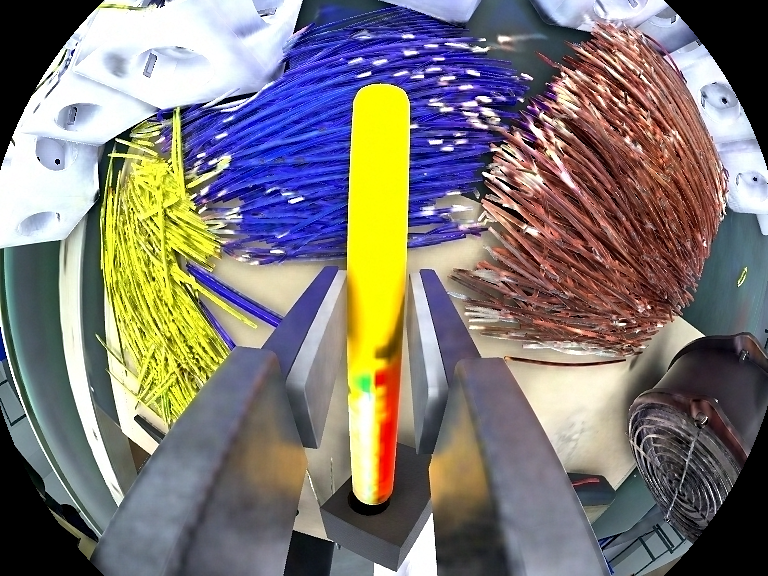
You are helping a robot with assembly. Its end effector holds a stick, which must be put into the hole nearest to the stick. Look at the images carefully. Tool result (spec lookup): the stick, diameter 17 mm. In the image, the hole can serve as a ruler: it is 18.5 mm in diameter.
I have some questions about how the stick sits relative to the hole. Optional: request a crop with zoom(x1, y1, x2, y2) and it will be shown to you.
zoom(270, 390, 430, 550)
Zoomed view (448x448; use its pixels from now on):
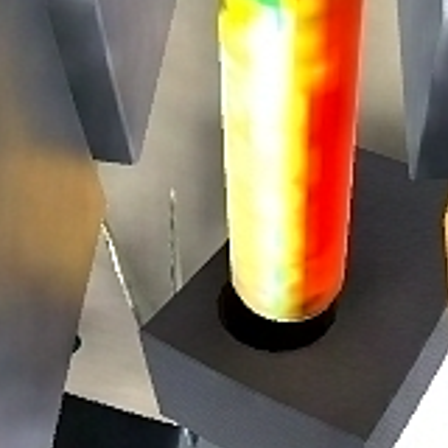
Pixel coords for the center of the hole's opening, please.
(277, 305)
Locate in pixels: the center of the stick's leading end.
(287, 284)
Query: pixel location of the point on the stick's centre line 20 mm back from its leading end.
(288, 203)
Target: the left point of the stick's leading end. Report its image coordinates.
(234, 284)
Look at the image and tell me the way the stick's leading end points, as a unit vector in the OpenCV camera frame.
[-0.03, 0.98, 0.18]
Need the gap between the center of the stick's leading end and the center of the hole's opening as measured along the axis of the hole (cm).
0.29 cm
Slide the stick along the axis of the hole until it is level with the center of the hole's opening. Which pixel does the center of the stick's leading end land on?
(287, 295)
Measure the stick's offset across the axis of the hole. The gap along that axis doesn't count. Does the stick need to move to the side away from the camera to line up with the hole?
No
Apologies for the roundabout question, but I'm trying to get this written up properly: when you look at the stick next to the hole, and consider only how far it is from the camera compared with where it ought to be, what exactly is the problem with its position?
It's too far from the camera
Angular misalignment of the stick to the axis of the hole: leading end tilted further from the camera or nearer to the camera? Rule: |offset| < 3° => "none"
none
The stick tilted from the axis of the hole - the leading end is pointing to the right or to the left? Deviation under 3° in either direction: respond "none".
none
